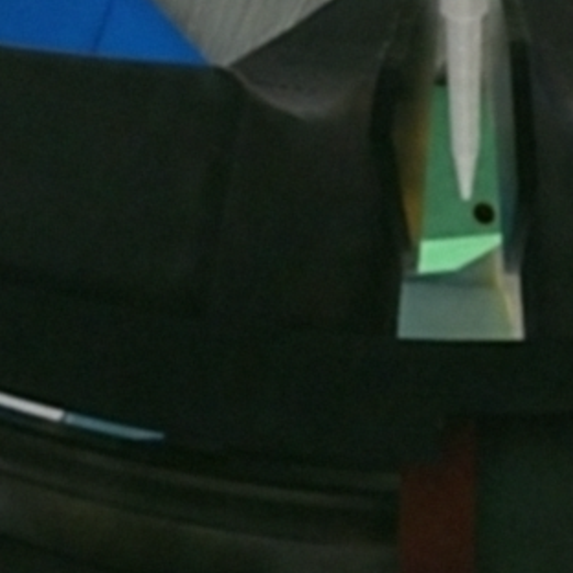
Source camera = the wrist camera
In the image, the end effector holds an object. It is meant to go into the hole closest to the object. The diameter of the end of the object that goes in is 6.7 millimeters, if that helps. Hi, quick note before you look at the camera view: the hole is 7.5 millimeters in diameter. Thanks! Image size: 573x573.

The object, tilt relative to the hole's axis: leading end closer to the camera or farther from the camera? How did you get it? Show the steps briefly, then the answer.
Leading end at x=465, y=195
50 mm back along its center line: x=465, y=134
If it were straight, that would be at x=541, y=137
The difference has a component of 49.0 px closer to the camera
At about 3.04 px/mm, that's 49.0 / 3.04 = 16.1 mm
Its rear end leans asin(16.1 / 50) = 19° that way, so its leading end points farther from the camera
=> farther
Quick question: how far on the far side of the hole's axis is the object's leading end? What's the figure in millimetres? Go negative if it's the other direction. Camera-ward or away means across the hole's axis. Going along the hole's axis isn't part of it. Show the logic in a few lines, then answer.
Leading end at x=465, y=195, hole at x=484, y=213
Gap along the axis ≈ 2.4 mm
Pushed straight in, it lands at x=462, y=198
Its miss has a component of 7.3 px closer to the camera
Scale that way ≈ 2.66 px/mm
Offset = 7.3 / 2.66 = 2.7 mm
=> -2.7
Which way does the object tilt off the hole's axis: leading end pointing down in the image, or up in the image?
down
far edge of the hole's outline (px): x=492, y=207
